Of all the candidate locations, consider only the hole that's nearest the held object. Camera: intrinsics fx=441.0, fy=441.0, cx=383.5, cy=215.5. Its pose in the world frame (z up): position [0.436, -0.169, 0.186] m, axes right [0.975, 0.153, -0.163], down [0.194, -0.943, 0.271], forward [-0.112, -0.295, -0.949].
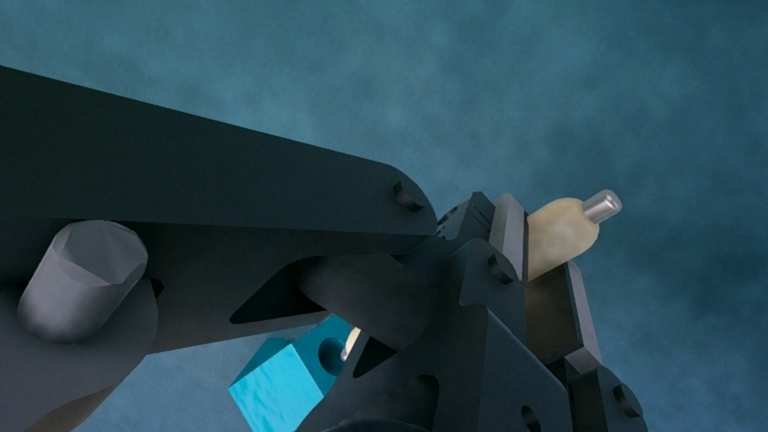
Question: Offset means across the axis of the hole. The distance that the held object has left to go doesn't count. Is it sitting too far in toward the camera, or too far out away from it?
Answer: Too far in toward the camera
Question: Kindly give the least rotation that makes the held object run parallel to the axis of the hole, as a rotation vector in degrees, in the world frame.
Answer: [0, 0, 0]
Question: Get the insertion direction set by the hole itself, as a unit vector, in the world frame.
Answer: [-0.56, -0.76, -0.33]
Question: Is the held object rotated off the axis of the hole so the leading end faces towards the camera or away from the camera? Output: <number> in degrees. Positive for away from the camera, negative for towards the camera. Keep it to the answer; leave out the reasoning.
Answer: -1
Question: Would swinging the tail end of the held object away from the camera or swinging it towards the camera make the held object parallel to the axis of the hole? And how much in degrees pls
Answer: towards, 1°
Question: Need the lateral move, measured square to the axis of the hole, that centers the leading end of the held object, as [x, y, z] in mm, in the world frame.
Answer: [1.9, 1.4, -6.3]
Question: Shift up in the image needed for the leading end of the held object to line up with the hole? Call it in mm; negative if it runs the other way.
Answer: 2
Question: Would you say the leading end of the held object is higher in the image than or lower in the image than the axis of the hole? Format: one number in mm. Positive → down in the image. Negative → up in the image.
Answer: 2
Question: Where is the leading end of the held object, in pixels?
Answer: [344, 356]
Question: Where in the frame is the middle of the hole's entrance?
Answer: [335, 356]
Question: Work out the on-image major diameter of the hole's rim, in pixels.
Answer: 40 px
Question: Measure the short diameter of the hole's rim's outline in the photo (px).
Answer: 32 px
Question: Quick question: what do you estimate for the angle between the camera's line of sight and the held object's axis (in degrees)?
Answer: 39°
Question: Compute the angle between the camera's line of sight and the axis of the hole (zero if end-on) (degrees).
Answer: 38°
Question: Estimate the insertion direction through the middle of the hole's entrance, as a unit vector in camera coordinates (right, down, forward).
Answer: [-0.60, 0.52, 0.60]
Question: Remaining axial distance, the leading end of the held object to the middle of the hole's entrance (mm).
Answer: 12 mm
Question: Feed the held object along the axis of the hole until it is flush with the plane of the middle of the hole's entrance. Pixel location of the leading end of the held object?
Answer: [324, 368]
